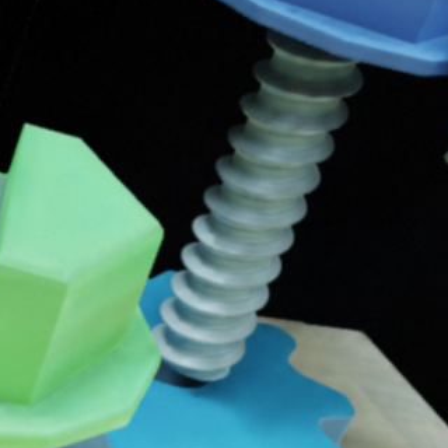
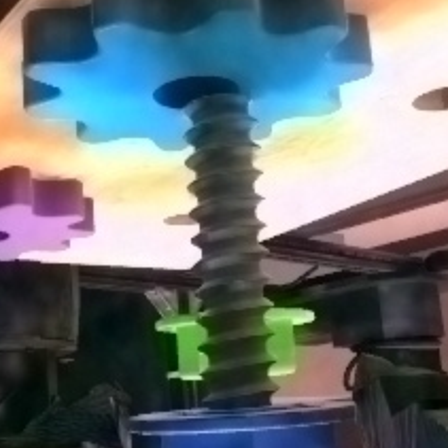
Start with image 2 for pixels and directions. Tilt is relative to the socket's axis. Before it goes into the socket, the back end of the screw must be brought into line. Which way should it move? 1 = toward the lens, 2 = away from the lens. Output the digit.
1
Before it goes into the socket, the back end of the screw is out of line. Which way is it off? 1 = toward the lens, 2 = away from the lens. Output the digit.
2
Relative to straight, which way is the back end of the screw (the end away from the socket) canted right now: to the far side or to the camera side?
Far side
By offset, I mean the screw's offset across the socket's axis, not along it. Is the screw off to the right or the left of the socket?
It's off to the right.
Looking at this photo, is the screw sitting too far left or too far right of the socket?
It's sitting too far right.
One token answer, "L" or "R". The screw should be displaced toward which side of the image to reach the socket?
L
